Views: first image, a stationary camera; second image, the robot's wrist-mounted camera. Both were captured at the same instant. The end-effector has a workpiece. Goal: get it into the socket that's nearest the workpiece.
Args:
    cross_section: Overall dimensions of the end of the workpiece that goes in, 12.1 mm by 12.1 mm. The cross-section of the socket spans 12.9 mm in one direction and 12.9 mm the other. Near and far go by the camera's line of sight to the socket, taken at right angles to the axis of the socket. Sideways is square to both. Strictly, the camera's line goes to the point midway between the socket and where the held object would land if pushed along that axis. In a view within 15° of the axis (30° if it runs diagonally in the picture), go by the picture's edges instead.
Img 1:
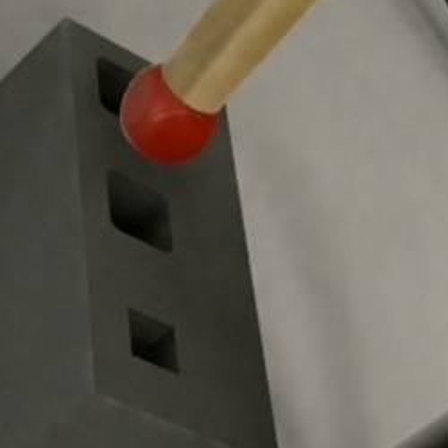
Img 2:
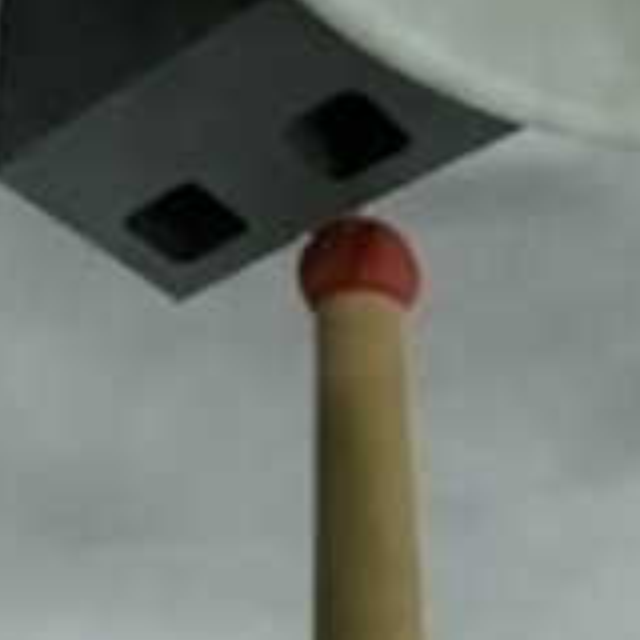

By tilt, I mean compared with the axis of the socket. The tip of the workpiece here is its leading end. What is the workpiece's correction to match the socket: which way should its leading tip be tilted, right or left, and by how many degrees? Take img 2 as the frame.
Left, 2 degrees

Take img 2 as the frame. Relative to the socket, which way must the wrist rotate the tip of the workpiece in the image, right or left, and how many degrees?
Left, 2 degrees

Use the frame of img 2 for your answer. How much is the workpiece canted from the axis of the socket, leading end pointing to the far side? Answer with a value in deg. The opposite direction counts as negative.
-7

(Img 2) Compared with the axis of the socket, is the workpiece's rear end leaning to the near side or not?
no

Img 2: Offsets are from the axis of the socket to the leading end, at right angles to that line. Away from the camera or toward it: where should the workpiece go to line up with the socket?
Toward it

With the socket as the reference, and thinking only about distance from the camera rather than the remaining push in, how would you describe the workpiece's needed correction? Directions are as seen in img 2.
Closer to the camera

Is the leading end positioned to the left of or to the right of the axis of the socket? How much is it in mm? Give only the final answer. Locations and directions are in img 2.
0 mm
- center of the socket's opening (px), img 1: [139, 210]
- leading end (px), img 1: [146, 141]
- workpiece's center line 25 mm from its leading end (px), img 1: [240, 26]
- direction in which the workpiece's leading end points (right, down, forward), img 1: [-0.55, 0.64, 0.53]
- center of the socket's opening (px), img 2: [344, 137]
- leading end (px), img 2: [357, 234]
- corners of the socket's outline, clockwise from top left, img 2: [270, 131], [355, 85], [418, 143], [334, 185]
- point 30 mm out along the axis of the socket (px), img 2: [362, 319]
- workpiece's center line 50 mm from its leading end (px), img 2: [369, 604]
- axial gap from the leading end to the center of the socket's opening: 10 mm
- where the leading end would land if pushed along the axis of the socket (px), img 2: [351, 177]
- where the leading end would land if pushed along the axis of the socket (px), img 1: [106, 177]

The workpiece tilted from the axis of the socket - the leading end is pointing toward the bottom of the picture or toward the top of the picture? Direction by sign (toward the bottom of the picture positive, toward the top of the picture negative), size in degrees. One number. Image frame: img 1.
8

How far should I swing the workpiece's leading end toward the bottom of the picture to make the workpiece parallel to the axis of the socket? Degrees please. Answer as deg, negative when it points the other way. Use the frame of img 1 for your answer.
-8
